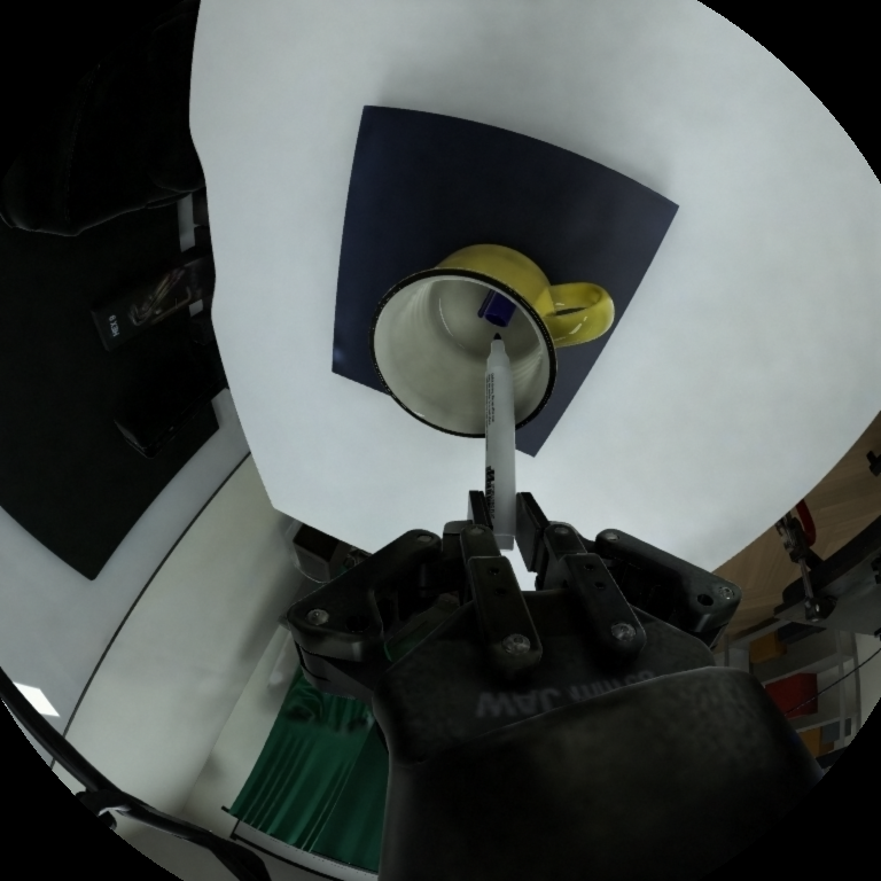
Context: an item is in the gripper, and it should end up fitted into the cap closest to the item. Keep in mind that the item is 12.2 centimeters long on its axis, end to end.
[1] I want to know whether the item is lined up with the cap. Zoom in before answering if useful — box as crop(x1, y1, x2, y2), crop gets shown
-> crop(430, 280, 550, 400)
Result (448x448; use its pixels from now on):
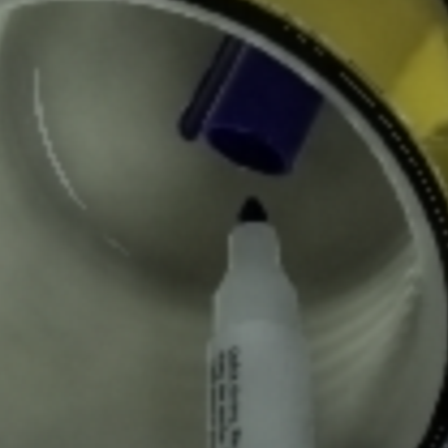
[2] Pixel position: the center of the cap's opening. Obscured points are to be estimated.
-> [246, 150]
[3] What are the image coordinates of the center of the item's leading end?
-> [251, 198]
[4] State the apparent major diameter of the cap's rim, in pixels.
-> 84 px
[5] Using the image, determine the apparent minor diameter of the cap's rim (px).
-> 31 px
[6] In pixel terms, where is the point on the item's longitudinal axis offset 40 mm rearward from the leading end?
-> [259, 416]
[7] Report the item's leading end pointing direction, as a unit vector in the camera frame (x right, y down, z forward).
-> [0.05, -0.93, 0.37]
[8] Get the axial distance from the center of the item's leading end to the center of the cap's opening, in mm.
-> 6 mm
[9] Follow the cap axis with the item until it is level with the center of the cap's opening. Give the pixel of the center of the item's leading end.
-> [265, 169]
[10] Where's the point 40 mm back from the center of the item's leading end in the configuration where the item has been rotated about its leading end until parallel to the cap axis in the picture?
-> [142, 420]
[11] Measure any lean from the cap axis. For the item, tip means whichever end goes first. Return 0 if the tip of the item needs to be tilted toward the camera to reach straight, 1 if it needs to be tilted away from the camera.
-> 0
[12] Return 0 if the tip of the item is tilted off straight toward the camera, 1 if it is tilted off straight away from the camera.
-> 1
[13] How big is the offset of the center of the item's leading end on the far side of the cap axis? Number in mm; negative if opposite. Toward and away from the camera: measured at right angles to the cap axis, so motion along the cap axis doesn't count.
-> 3
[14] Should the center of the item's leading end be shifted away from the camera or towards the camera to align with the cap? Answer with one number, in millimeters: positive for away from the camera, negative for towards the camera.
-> -3
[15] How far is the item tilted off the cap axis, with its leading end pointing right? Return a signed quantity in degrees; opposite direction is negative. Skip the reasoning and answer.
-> -21.2
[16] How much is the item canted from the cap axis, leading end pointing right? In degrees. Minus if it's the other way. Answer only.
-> -21.2
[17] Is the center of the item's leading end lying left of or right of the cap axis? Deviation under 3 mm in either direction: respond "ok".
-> right
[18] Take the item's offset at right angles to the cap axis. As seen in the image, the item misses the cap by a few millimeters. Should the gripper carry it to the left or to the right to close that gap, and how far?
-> To the left, 4 mm
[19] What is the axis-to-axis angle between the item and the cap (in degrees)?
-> 30.4°
